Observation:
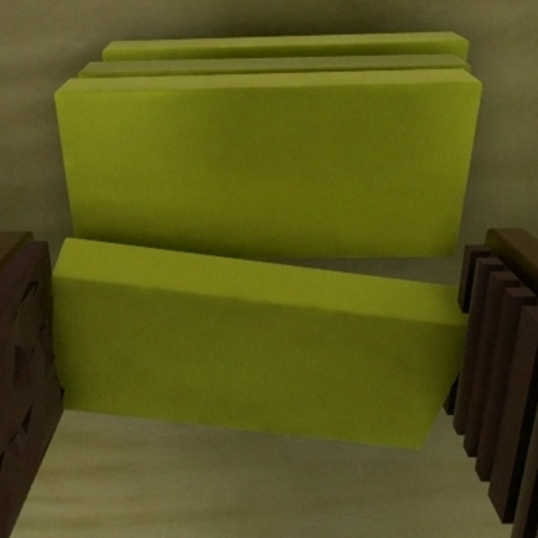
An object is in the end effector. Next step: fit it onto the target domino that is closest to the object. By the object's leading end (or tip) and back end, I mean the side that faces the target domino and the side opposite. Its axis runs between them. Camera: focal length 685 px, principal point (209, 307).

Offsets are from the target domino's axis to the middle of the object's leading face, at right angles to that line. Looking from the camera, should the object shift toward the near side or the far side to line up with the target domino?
Near side

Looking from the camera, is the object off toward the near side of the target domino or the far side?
Far side

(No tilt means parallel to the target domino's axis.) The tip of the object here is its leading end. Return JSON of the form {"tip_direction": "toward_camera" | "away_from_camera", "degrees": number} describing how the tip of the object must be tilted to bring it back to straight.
{"tip_direction": "away_from_camera", "degrees": 9}

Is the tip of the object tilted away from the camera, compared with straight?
No

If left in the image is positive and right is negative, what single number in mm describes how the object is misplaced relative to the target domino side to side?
+2.2 mm

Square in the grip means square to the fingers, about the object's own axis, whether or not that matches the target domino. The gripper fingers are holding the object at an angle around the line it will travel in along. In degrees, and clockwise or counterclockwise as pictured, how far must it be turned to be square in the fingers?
9 degrees, counterclockwise

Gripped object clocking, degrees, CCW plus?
-9°

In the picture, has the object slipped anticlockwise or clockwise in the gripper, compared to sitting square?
clockwise

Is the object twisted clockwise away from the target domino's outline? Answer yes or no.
Yes

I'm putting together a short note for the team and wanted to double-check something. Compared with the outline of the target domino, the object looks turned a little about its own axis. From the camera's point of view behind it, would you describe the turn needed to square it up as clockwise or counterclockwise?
Counterclockwise
